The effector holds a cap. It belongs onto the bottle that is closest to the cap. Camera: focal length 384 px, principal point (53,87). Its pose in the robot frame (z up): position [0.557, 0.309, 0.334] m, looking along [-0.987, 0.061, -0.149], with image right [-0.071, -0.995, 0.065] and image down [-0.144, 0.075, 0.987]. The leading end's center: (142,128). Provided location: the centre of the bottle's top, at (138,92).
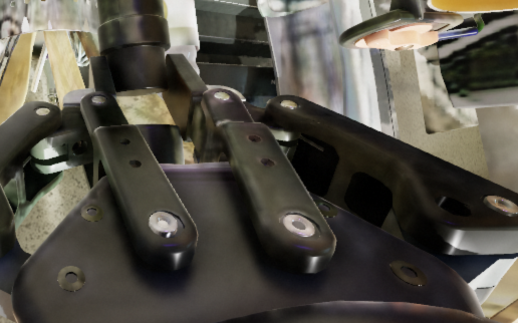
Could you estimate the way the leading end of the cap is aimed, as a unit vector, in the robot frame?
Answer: [-0.08, -0.05, -1.00]
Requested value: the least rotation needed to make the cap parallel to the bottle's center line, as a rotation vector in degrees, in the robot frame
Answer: [3, -5, 0]
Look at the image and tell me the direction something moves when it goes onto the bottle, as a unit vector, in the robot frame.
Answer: [0.00, 0.00, -1.00]
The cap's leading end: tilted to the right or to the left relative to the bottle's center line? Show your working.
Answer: Leading end at (142,128)
10 mm back along its center line: (143,153)
If it were straight, that would be at (144,153)
The difference has a component of 0.8 px to the left
At about 2.57 px/mm, that's 0.8 / 2.57 = 0.3 mm
Its back end leans asin(0.3 / 10) = 2° that way, so its leading end points to the right
=> right
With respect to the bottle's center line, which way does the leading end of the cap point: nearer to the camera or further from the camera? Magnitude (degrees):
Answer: further, 5°
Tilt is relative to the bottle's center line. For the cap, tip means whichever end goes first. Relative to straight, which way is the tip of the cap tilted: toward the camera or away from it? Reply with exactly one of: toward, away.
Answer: away
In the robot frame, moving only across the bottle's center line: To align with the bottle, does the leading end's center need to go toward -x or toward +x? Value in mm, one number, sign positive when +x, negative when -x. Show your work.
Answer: Move to the right ≈ 0.0 mm, along [0.16, -0.99, 0.00]
Move further from the camera ≈ 5.7 mm, along [-0.99, -0.16, 0.00]
x: 0.0 × 0.16 + 5.7 × -0.99 = -5.6 mm
=> -5.6
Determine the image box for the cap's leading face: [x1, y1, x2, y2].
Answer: [105, 123, 180, 132]
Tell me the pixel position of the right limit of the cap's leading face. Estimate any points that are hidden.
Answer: (180,126)
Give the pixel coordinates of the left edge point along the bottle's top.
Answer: (109,95)
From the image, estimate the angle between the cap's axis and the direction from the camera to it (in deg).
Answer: 83°
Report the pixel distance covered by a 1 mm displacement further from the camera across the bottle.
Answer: 0.3
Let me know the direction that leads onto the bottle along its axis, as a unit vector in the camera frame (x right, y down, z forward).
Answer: [-0.06, -0.99, 0.15]
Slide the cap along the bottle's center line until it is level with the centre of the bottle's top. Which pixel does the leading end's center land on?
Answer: (138,91)
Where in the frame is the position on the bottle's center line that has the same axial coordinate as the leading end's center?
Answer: (142,128)
